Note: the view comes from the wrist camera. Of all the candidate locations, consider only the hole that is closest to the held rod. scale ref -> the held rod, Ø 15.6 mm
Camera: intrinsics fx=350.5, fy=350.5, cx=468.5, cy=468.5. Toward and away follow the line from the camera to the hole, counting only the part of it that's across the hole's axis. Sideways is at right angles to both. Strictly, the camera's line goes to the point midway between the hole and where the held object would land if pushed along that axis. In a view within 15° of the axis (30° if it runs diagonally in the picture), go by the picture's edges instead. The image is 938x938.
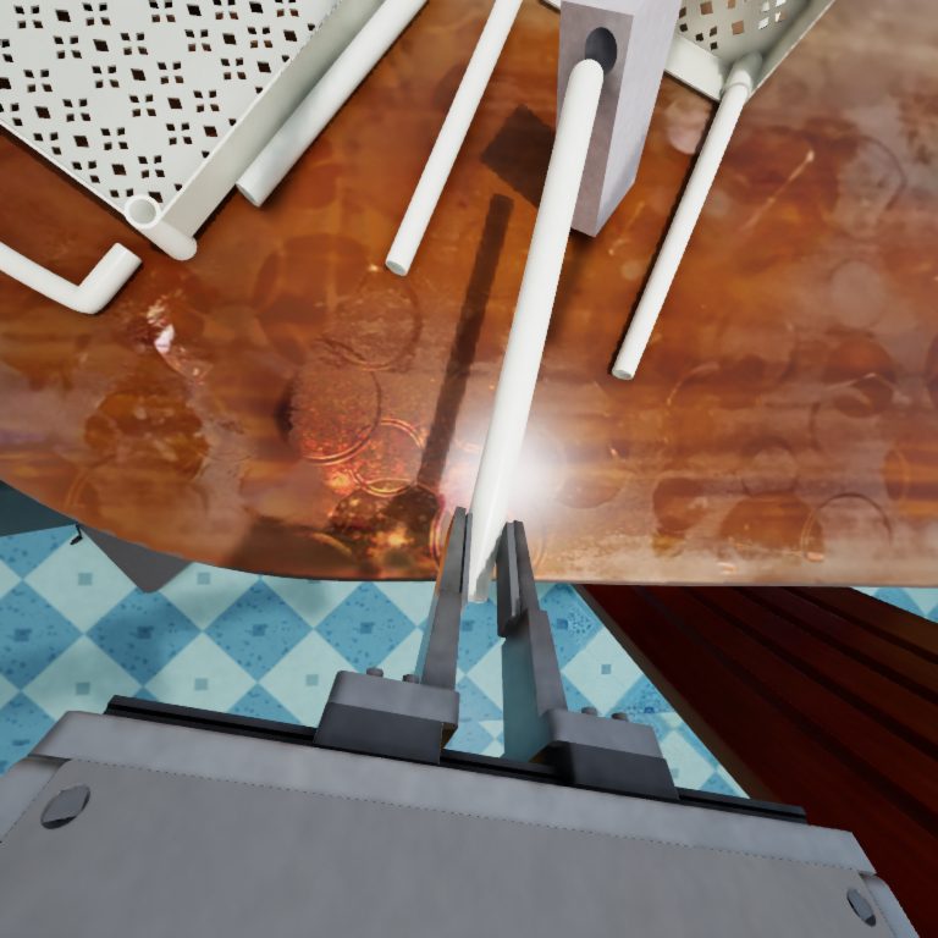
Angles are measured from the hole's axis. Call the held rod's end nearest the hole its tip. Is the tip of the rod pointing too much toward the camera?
No

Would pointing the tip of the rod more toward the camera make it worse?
No

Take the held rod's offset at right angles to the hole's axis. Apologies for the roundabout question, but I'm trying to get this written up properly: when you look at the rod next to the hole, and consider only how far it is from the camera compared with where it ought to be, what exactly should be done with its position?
Move it closer to the camera

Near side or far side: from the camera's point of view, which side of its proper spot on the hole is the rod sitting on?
Far side

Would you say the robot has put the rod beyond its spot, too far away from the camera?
Yes

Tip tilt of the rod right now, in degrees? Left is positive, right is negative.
+20°
